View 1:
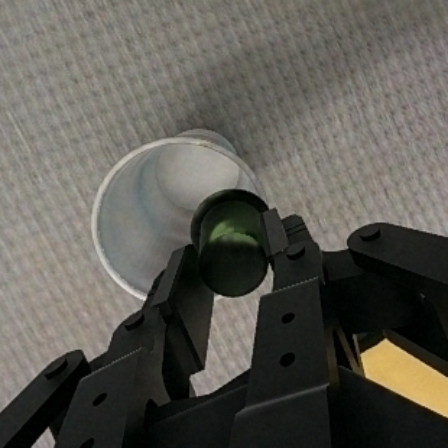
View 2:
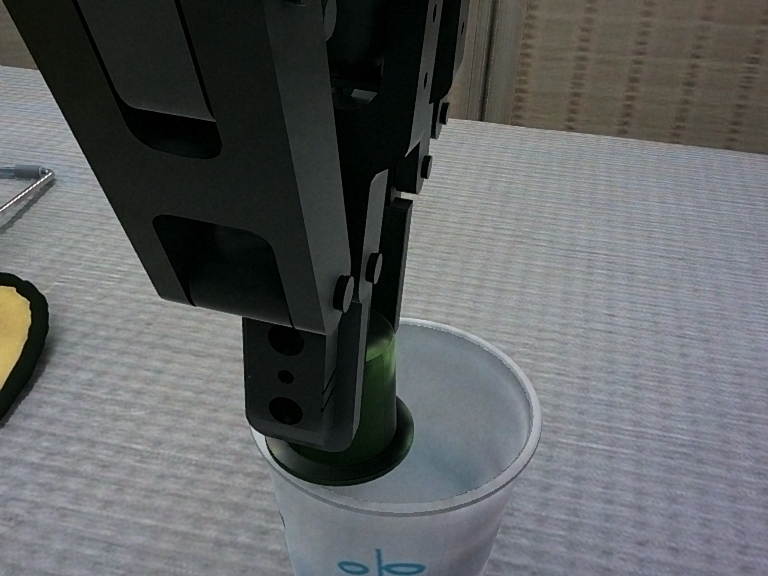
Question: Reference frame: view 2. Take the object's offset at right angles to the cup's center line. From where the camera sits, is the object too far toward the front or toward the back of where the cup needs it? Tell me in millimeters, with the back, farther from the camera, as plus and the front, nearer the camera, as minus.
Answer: -16.8 mm

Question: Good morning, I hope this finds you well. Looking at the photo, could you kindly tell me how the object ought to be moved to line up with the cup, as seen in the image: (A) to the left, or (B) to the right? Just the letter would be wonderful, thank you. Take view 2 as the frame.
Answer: B

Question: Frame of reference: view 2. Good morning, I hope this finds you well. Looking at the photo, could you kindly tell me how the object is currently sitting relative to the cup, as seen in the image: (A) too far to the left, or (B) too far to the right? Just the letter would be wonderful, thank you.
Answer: A

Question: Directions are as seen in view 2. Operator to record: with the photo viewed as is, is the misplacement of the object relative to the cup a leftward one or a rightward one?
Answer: Leftward
